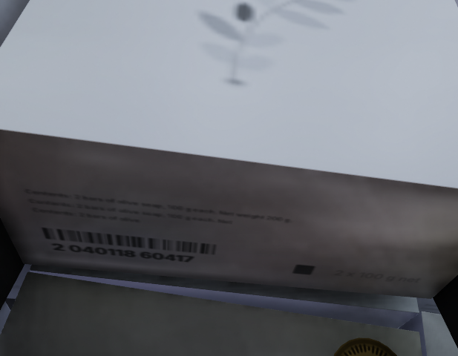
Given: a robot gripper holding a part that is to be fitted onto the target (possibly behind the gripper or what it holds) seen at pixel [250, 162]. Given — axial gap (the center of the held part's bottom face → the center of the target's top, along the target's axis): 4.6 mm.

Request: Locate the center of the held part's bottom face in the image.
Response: (249, 152)

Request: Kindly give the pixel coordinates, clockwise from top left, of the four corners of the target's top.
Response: (113, 40), (382, 97), (420, 314), (27, 271)

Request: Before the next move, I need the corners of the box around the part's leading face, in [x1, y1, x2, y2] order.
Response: [22, 39, 431, 299]

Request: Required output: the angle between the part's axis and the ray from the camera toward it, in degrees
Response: 41.9

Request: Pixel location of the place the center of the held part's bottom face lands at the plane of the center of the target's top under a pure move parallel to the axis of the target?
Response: (246, 161)

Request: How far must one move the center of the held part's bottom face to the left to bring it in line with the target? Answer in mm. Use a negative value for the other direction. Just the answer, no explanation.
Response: -1

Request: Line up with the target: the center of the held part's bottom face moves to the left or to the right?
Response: right

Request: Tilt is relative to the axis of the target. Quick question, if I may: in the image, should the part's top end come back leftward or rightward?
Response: It should come back 3.6° rightward.

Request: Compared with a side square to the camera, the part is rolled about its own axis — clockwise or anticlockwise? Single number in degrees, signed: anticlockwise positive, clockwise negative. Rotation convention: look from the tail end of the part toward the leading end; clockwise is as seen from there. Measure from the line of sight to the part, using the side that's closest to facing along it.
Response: 6.7

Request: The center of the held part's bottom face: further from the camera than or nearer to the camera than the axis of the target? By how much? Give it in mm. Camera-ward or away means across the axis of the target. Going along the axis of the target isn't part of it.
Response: 0 mm

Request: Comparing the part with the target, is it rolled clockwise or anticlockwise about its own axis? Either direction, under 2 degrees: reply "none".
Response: none

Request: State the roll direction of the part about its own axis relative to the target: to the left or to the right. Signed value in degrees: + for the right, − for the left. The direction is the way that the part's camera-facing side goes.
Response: 0.2

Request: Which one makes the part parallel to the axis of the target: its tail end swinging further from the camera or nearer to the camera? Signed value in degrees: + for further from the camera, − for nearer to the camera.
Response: -1.1

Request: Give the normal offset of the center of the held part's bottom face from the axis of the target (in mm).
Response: 1
